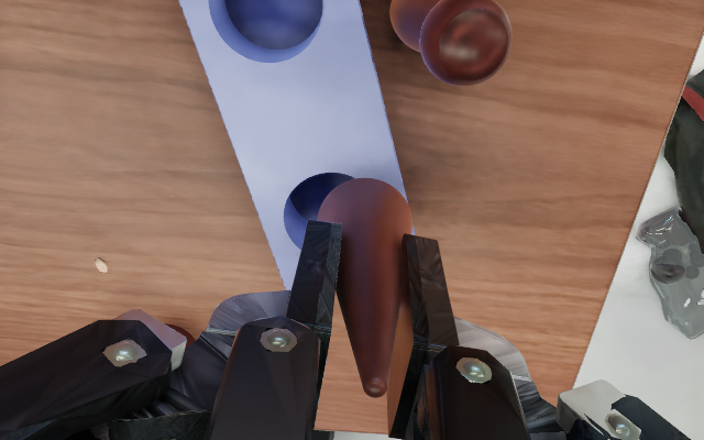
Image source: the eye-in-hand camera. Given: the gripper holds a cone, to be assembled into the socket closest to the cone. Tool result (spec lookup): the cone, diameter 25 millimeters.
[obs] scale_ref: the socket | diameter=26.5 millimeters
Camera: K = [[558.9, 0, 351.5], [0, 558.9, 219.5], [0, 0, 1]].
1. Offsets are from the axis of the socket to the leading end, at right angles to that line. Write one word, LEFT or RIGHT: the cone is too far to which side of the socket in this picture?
RIGHT
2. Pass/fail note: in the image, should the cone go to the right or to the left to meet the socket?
To the left
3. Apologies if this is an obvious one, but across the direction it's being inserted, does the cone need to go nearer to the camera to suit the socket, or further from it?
further
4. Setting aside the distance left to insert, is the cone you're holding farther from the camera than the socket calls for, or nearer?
Nearer
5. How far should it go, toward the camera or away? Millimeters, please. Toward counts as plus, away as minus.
-1 mm
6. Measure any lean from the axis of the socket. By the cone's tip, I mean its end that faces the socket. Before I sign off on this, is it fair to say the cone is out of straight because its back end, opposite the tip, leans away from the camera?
No
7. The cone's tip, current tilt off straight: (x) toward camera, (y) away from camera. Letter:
y
